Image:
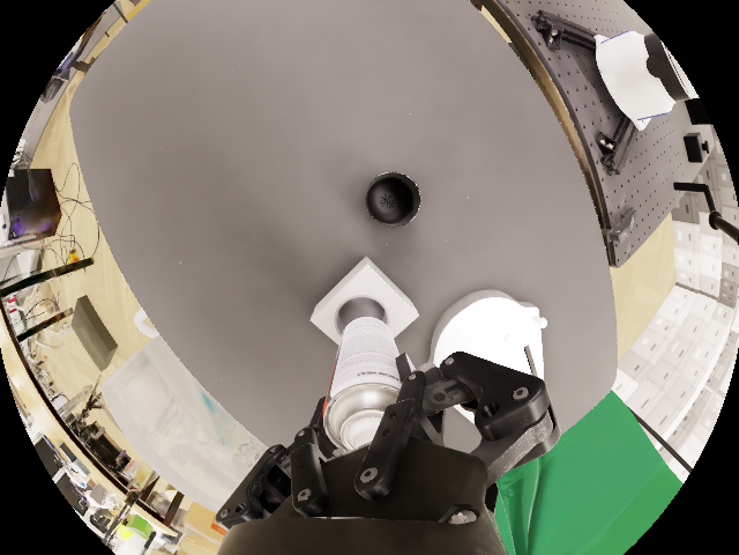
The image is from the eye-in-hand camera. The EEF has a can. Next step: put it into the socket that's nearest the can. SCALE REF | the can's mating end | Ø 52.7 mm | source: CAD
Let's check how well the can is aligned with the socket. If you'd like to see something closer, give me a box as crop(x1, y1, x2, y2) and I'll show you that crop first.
crop(250, 235, 570, 555)
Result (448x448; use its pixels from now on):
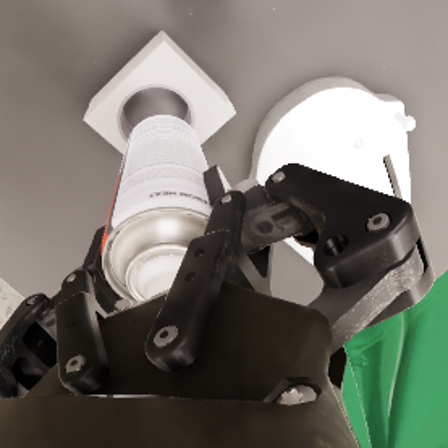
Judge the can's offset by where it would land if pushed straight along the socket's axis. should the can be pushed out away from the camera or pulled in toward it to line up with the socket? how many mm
pulled in toward the camera, 17.2 mm
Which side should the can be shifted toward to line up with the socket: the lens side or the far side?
the lens side
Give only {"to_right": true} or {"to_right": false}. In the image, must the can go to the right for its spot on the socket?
{"to_right": false}
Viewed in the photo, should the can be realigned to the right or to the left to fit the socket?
Left
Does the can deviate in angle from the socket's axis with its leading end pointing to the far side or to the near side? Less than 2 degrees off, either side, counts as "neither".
far side
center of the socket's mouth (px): [156, 120]
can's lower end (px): [163, 148]
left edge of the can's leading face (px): [127, 149]
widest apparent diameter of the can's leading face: 70 px
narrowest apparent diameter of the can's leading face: 65 px
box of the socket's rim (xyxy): [120, 87, 191, 152]
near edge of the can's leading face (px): [161, 114]
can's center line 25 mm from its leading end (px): [163, 160]
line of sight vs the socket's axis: 24 degrees
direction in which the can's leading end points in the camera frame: [-0.02, -0.09, 1.00]
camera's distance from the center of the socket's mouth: 27.2 cm
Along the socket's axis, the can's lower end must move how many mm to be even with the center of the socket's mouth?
Can't tell exactly at this size: roughly 0 to 21 mm. A closer look would settle it.
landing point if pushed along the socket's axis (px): [162, 141]
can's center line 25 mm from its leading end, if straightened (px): [164, 165]
